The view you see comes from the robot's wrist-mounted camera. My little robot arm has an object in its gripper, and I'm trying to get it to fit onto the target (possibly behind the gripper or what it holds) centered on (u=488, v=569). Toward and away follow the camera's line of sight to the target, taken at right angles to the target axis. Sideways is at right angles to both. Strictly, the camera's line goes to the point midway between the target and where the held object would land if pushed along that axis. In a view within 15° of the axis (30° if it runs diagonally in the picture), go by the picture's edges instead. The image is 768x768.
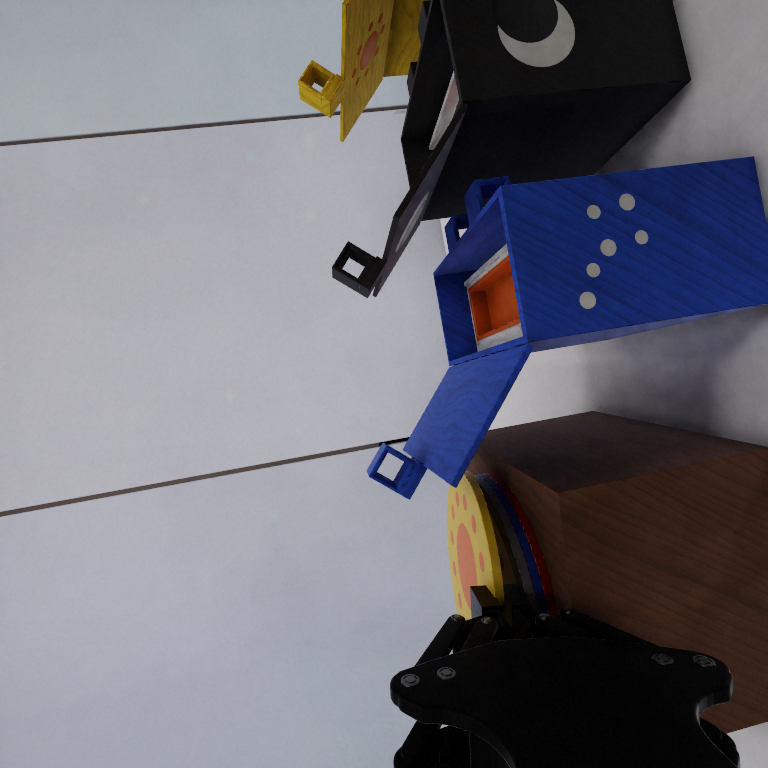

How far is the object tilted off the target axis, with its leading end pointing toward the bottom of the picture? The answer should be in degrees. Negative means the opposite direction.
+7.7
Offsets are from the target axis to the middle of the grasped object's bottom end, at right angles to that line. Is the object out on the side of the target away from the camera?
No
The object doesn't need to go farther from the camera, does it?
Yes, it does.
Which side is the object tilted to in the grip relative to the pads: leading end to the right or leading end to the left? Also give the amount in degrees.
Hard to tell from this view: probably between 66.0° right and 95.0° right. A closer look or another angle would help.
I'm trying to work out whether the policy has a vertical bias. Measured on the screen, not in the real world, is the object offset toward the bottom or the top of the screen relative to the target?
Top
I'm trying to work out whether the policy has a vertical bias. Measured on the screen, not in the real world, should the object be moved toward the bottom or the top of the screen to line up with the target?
Bottom
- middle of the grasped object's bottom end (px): (474, 565)
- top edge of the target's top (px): (463, 479)
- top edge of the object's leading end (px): (461, 472)
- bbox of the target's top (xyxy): [458, 477, 532, 677]
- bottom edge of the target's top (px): (518, 677)
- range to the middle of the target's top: 24.3 cm
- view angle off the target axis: 75.3°
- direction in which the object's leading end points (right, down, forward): [1.00, -0.04, 0.06]
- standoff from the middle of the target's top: 7 mm
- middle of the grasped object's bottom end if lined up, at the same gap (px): (474, 572)
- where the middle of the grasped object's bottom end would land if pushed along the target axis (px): (488, 561)
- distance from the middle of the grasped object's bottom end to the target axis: 6 mm
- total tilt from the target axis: 7.7°
